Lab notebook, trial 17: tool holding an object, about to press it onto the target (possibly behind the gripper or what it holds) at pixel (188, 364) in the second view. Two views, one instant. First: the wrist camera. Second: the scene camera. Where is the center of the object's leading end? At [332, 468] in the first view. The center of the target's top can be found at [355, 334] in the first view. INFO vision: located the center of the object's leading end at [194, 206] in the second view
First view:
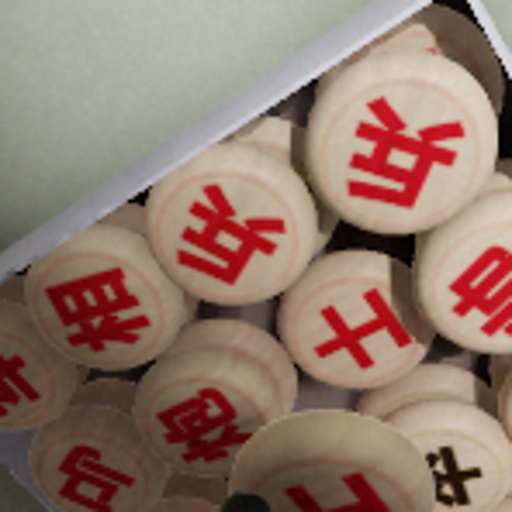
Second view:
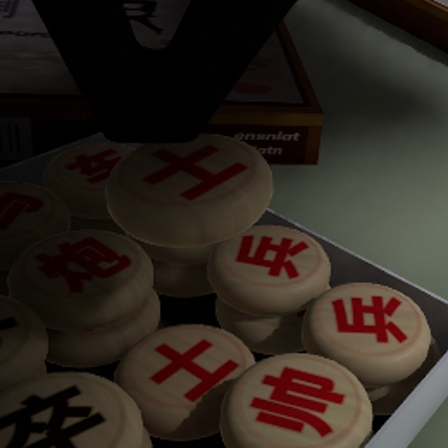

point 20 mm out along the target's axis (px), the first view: [352, 406]
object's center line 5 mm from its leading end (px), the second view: [191, 182]
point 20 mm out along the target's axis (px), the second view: [190, 284]
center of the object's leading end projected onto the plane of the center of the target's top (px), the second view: [190, 354]
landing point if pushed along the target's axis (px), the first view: [340, 329]

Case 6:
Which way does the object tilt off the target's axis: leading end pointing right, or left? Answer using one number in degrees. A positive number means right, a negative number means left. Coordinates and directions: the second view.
+7

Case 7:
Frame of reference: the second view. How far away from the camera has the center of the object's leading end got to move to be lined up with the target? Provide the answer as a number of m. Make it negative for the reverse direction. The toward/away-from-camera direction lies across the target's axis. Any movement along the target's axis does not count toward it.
-0.0026
